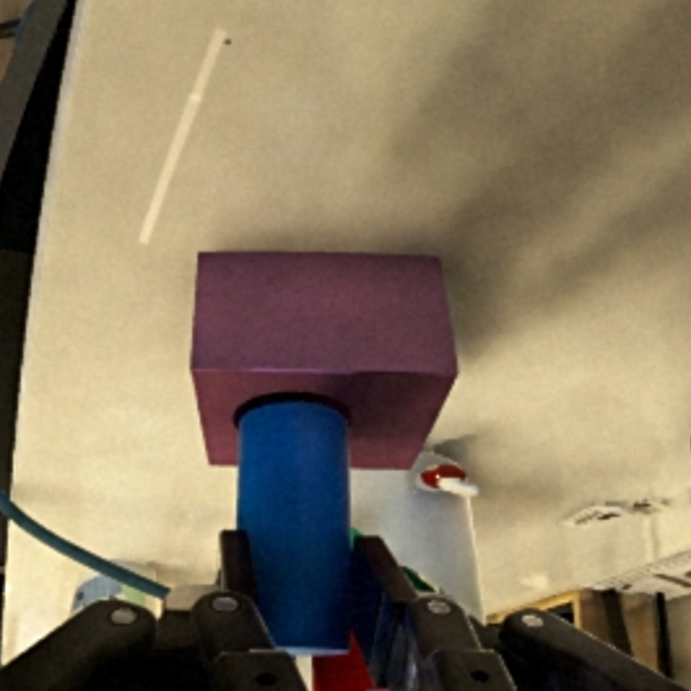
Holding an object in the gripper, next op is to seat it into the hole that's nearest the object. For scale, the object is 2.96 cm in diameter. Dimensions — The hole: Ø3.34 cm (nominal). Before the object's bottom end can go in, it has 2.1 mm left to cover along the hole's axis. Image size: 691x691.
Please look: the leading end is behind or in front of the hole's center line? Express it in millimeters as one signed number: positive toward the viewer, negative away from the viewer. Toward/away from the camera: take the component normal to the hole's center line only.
2.2

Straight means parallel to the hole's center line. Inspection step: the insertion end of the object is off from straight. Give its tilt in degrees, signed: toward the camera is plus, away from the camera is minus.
3°

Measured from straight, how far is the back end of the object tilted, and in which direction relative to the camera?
3°, away from the camera
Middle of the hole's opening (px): (292, 420)
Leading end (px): (293, 424)
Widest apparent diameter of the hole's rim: 121 px
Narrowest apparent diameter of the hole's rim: 54 px
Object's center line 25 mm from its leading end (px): (293, 513)
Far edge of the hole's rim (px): (292, 445)
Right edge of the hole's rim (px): (353, 420)
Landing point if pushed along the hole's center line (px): (293, 417)
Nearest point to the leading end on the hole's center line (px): (292, 427)
